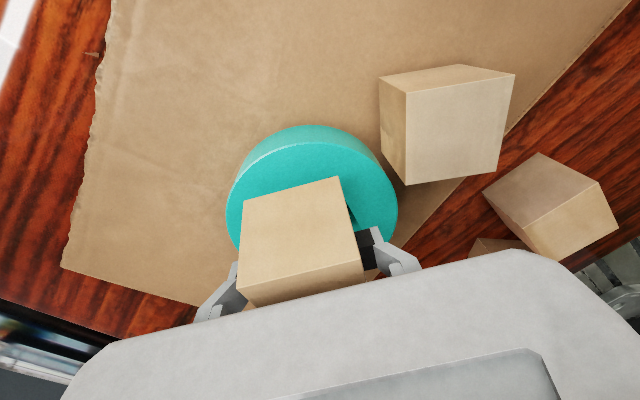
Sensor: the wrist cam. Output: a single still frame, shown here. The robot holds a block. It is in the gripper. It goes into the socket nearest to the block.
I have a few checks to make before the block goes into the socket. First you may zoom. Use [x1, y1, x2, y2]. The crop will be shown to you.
[160, 80, 420, 340]
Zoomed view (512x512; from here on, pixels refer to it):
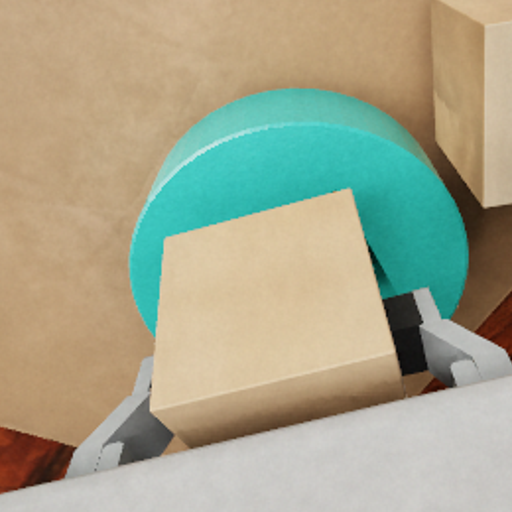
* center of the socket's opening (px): [301, 283]
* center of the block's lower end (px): [281, 269]
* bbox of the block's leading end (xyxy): [163, 186, 378, 334]
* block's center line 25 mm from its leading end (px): [289, 329]
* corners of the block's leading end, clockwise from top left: [163, 237], [350, 186], [378, 296], [228, 334]
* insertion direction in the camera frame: [-0.06, -0.52, 0.85]
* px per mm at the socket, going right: 2.5
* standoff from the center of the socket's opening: 19.2 mm
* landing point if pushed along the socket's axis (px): [281, 240]
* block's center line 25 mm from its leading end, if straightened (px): [282, 316]
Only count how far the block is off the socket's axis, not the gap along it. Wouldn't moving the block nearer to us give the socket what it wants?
No
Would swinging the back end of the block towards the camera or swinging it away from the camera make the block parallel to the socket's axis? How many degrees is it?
14.7 deg towards
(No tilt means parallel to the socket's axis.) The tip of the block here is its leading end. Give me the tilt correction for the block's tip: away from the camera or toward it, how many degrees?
Away from the camera, 14.7°
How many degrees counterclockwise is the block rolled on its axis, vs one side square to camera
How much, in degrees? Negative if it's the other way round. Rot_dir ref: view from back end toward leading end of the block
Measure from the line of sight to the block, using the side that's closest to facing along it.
11.3
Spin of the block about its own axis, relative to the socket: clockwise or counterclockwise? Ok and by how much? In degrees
12.9 deg clockwise
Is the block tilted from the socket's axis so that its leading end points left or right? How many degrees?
4.0 deg left
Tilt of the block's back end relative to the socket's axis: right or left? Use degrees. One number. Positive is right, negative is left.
4.0
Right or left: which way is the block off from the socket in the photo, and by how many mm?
Left, 7.1 mm
